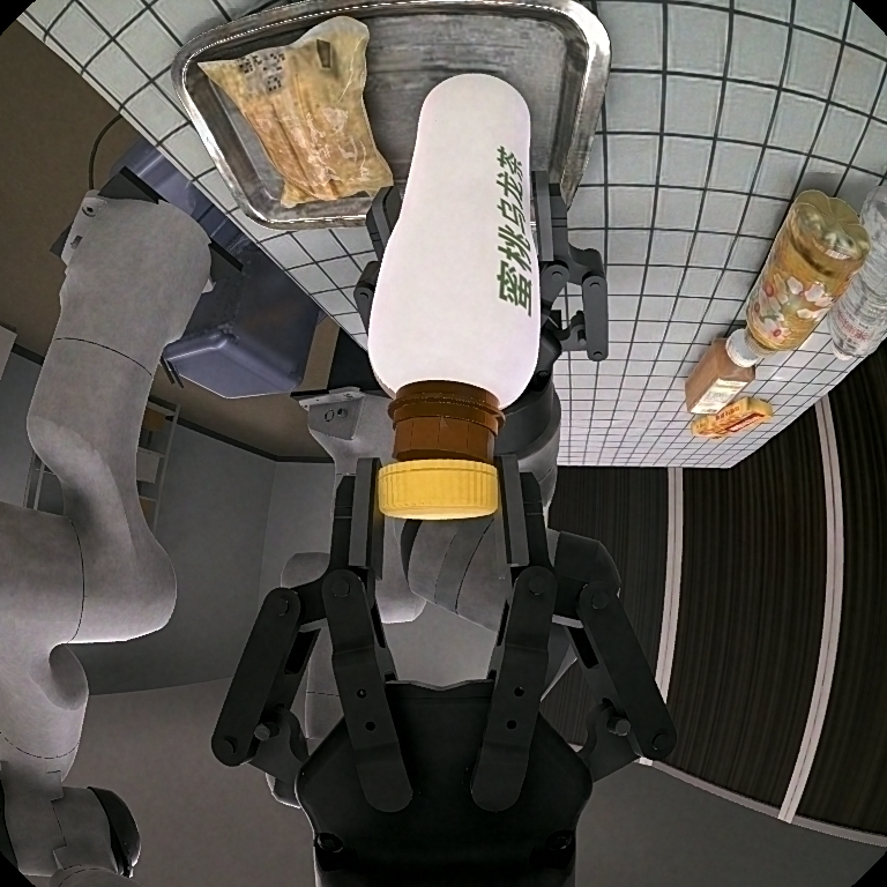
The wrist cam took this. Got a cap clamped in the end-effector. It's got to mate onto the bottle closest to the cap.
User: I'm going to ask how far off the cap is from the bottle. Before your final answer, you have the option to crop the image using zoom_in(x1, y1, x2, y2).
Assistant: zoom_in(340, 380, 540, 580)
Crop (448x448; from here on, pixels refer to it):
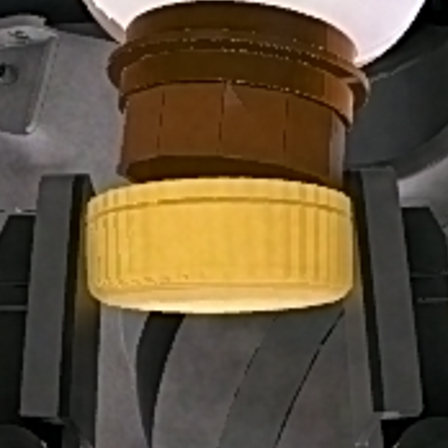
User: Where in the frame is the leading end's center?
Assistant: (219, 208)
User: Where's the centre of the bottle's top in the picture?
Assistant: (227, 182)
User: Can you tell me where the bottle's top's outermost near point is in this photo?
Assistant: (230, 155)
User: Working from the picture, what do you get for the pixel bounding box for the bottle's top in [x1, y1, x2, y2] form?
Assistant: [116, 153, 340, 206]
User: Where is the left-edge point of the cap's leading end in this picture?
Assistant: (86, 208)
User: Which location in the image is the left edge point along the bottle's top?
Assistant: (115, 171)
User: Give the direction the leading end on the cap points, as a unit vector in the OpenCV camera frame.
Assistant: [-0.02, -0.96, 0.27]
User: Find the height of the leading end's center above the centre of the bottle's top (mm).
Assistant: 4.0 mm
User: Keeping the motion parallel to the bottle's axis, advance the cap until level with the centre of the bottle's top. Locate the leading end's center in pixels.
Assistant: (221, 182)
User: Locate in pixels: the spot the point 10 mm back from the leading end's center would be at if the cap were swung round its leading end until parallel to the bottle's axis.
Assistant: (212, 274)
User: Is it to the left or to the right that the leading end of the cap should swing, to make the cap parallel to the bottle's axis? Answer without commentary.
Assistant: Right
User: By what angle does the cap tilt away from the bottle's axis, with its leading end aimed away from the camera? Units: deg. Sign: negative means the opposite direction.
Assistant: 1.1
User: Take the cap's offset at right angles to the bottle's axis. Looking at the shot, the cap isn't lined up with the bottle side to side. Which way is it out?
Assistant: Left
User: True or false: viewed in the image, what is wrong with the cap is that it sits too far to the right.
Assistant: False
